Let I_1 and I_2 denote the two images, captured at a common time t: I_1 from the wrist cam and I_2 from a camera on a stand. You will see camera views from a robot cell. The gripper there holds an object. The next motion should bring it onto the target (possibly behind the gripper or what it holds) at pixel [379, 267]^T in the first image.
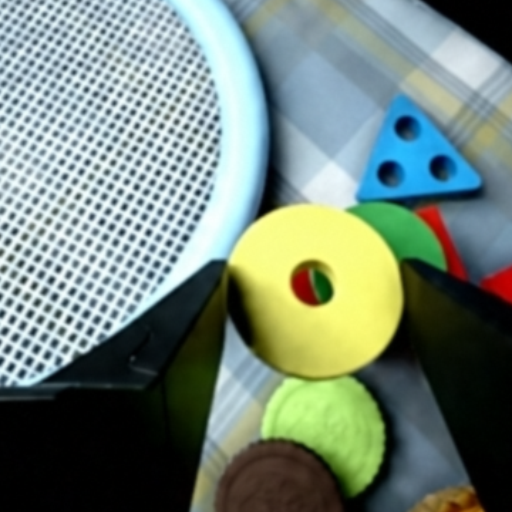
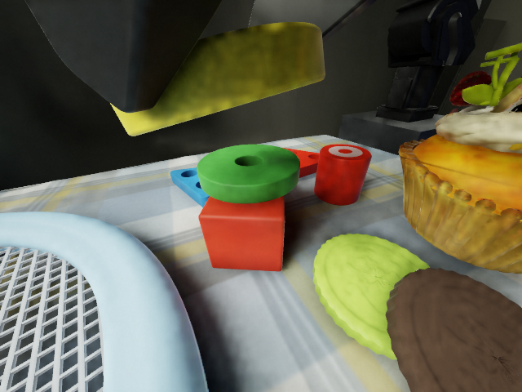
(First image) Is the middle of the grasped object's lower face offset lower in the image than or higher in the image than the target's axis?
Lower
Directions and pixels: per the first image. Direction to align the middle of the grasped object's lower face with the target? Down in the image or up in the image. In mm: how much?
Up, 9 mm
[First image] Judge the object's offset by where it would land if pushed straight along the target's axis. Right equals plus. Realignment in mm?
25 mm
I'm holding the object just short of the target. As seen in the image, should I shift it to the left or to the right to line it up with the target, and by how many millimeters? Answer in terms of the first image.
To the right, 25 mm
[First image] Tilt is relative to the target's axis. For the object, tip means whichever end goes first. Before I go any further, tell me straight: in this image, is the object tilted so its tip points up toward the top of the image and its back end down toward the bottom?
No
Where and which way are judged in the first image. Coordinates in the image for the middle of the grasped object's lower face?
[311, 291]
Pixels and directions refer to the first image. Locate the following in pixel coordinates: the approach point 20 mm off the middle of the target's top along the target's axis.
[399, 260]
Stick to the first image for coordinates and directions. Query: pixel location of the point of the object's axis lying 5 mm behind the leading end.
[313, 285]
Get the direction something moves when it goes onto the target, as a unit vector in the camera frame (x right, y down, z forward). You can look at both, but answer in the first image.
[-0.02, 0.25, 0.97]
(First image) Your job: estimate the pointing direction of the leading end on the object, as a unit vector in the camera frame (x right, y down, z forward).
[-0.02, 0.48, 0.88]
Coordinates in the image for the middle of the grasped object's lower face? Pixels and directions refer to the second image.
[229, 107]
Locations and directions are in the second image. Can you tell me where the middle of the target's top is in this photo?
[248, 159]
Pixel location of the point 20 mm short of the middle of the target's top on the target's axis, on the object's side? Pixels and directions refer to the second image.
[245, 109]
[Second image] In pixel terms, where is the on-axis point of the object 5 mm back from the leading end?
[221, 84]
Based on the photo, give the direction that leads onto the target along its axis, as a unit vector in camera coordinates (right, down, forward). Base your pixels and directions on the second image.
[0.03, 0.83, 0.55]
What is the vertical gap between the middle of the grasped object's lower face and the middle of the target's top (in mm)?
24 mm
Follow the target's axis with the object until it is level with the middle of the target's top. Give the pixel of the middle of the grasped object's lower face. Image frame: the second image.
[238, 193]
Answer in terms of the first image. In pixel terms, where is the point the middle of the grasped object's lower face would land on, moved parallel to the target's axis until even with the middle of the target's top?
[302, 294]
